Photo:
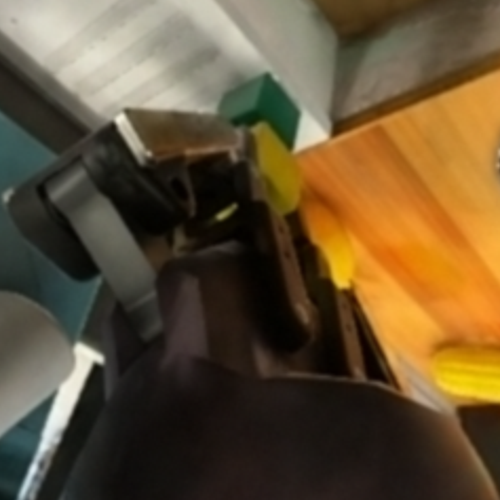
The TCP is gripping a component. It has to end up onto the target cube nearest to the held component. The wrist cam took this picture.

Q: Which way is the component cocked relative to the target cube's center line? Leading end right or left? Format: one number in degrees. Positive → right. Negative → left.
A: -0.9
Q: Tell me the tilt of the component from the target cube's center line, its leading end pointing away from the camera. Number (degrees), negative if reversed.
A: 12.7
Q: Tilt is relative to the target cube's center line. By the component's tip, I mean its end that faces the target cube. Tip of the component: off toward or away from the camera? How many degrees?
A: Away, 12.7°
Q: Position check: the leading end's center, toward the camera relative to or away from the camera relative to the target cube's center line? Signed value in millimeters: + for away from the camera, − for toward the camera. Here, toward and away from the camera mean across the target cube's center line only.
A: -2.7
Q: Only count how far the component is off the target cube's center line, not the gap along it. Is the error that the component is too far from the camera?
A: No
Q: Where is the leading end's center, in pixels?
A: (256, 159)
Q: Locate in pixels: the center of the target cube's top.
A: (249, 143)
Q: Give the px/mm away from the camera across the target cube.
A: 1.5
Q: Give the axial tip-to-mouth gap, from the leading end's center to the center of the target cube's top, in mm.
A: 10.8 mm
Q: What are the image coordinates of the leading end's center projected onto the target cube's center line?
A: (244, 160)
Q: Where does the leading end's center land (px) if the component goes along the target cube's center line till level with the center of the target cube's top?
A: (261, 142)
